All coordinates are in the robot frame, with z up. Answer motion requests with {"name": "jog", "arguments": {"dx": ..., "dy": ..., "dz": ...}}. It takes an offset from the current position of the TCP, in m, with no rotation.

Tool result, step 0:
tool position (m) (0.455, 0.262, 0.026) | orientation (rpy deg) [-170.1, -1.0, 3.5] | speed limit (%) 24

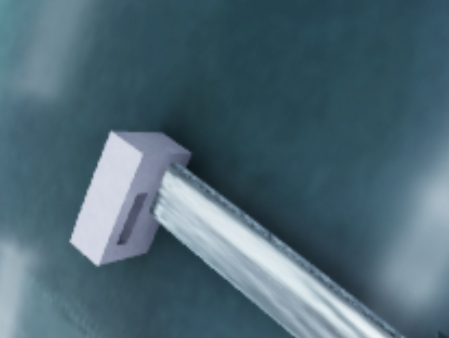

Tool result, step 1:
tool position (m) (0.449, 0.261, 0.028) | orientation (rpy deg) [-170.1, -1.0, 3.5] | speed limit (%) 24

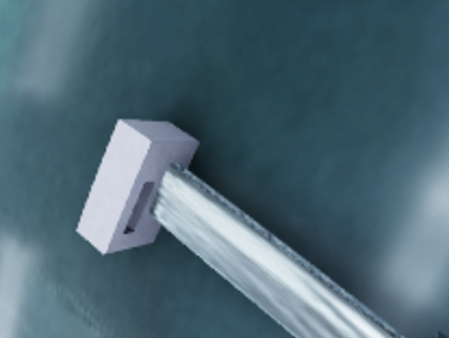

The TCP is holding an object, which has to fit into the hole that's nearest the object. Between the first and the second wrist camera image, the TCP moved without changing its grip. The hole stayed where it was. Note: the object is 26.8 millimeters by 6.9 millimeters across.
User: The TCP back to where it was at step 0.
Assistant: {"name": "jog", "arguments": {"dx": 0.006, "dy": 0.001, "dz": -0.002}}
